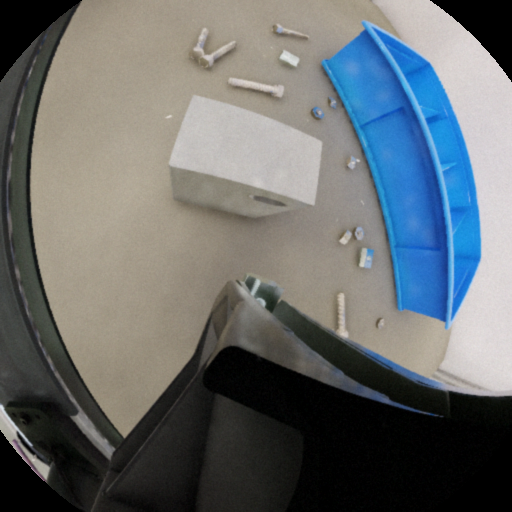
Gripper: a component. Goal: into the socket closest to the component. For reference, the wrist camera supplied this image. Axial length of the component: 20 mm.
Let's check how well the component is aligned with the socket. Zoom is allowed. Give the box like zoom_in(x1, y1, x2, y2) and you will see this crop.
zoom_in(160, 170, 350, 360)
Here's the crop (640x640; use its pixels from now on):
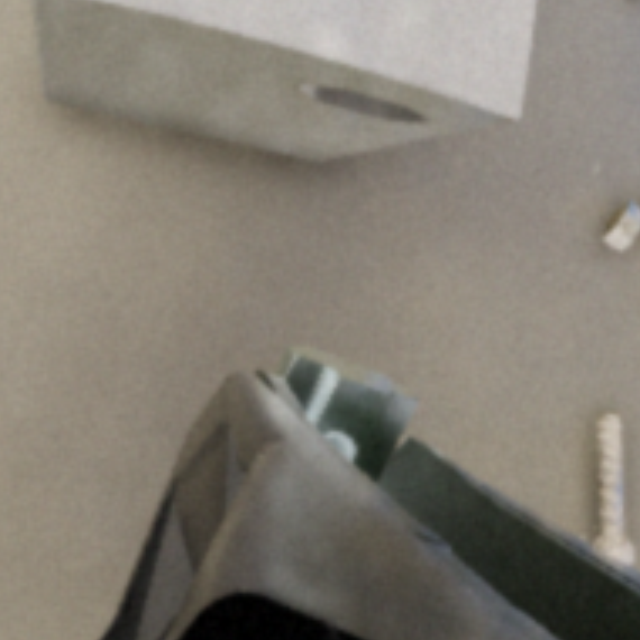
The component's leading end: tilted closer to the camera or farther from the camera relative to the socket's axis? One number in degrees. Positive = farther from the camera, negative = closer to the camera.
-5
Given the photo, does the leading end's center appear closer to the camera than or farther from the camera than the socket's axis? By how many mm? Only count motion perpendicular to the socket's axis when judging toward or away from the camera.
12 mm closer
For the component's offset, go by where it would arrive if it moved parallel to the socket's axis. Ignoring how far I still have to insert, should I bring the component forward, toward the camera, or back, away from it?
I should bring it back.
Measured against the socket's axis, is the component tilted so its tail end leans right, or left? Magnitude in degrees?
15° left
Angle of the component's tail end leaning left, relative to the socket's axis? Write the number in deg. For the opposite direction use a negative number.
15
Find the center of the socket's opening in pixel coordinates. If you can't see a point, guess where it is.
(364, 104)
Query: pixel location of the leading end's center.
(354, 370)
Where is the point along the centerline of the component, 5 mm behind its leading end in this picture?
(336, 405)
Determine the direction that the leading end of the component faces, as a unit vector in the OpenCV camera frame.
[0.43, -0.90, -0.12]
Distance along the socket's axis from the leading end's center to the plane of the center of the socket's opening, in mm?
36 mm
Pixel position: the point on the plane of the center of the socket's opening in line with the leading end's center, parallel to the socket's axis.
(406, 89)
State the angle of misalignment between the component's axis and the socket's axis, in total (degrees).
16
